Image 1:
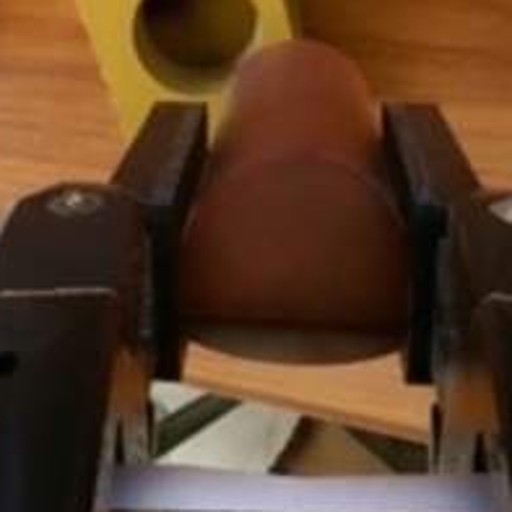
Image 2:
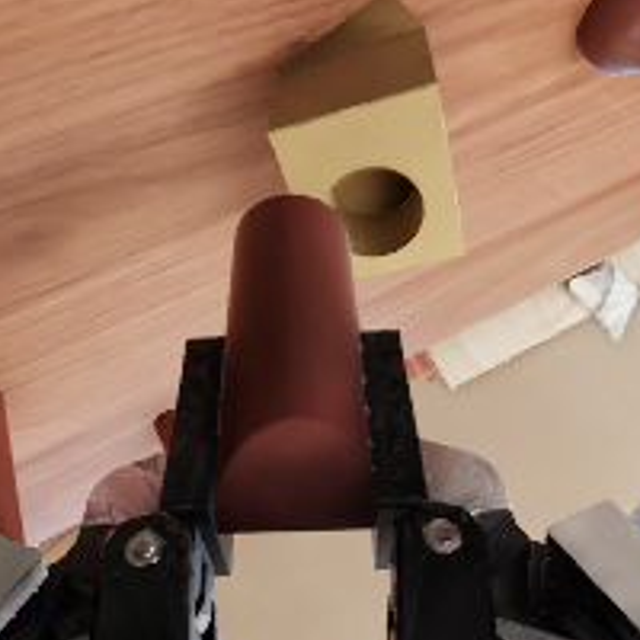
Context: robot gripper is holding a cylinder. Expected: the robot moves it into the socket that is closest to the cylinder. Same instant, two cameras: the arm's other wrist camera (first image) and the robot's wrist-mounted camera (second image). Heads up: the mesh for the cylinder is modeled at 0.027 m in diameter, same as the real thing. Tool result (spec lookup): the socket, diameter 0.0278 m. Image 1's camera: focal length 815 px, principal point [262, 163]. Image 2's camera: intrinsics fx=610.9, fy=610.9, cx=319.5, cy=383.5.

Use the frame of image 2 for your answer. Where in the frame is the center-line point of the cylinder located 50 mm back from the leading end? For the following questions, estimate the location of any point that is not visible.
[294, 406]
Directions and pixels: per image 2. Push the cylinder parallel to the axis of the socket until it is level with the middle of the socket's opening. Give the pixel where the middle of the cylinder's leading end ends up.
[299, 186]
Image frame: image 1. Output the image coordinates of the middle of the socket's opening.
[197, 34]
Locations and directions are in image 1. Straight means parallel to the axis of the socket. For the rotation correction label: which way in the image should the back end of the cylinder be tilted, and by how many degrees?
Right, 5°
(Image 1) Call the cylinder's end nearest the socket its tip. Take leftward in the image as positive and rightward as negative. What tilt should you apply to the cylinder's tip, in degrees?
5°
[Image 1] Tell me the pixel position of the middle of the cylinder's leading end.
[297, 109]
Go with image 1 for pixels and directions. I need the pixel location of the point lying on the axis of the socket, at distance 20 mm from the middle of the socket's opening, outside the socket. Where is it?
[193, 56]
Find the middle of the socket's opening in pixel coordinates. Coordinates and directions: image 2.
[373, 214]
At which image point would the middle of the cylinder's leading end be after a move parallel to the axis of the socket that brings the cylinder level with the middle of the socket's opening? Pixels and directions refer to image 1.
[287, 72]
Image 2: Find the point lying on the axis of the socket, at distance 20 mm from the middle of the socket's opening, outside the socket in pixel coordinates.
[374, 257]
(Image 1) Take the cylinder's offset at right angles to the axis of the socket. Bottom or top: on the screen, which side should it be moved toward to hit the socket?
top
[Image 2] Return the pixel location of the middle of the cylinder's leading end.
[291, 245]
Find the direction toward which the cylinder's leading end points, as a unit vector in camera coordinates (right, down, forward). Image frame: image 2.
[-0.04, -0.73, 0.68]
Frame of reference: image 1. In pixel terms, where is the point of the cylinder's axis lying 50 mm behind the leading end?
[295, 217]
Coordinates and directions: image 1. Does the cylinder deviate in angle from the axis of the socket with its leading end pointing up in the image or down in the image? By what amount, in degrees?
Down, 1 deg
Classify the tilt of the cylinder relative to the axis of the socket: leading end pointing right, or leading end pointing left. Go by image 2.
Left
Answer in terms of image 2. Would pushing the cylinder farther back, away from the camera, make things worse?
No
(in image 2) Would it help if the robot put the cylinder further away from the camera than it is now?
Yes
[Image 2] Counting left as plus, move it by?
-20.2 mm
